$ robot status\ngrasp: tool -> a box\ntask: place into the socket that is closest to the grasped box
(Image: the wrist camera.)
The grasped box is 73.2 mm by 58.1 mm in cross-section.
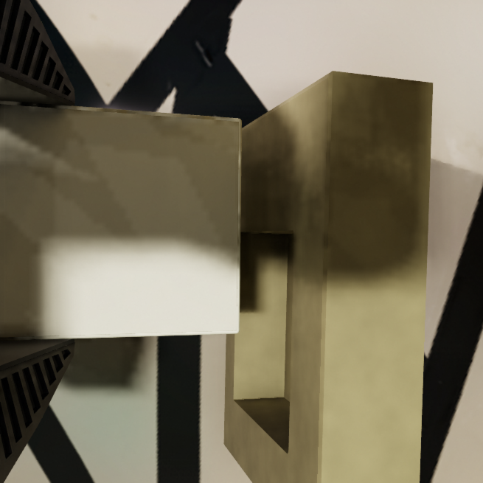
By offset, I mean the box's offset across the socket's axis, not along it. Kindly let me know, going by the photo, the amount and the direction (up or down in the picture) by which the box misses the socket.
Up, 31.9 mm
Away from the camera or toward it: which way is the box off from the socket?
away
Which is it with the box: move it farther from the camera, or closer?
Move it closer to the camera, 3.2 mm.
